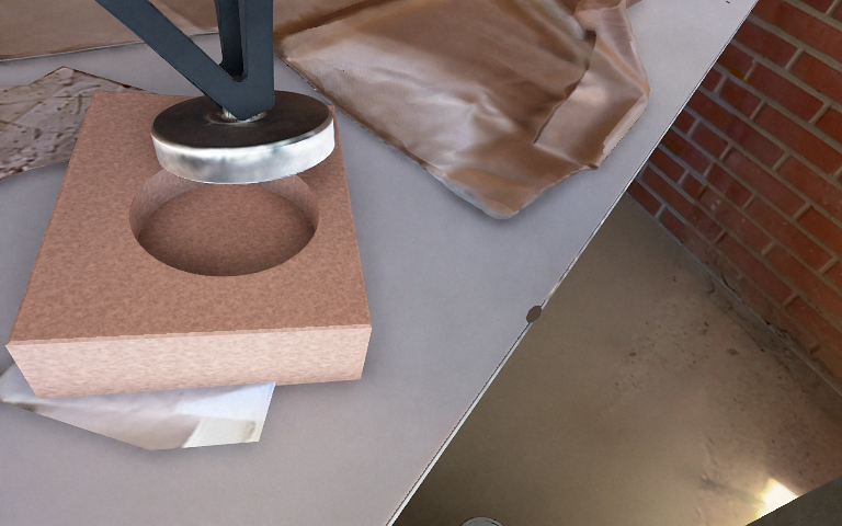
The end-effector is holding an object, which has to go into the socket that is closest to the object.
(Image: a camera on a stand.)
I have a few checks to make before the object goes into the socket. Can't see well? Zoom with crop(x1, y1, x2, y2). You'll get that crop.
crop(70, 0, 490, 420)
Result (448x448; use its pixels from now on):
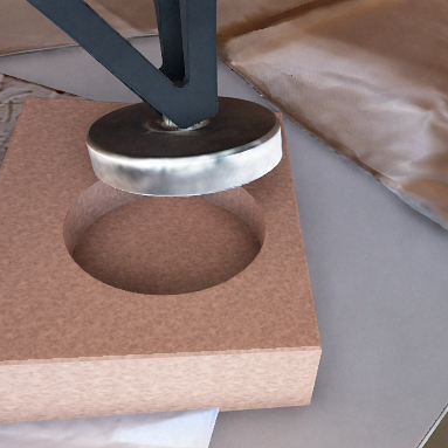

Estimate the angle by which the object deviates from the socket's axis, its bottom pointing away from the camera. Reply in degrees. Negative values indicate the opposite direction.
-15

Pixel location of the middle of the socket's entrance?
(169, 223)

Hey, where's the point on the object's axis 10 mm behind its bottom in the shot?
(187, 133)

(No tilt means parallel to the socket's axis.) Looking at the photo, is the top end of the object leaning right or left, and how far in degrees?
Left, 6°

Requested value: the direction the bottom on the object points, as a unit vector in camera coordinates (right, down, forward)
[-0.02, 0.83, 0.56]

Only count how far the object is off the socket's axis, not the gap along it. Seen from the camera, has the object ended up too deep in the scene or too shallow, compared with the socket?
Too deep

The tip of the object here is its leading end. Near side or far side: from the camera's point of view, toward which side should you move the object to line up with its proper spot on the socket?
Near side

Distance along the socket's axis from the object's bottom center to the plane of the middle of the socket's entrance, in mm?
11 mm

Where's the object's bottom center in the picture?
(191, 158)

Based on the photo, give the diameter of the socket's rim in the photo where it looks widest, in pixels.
203 px

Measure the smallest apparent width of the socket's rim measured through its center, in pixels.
130 px

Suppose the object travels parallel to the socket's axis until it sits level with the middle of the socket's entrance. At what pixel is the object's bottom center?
(192, 182)

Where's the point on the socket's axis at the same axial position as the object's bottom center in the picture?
(167, 199)

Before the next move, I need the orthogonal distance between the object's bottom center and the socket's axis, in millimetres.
25 mm
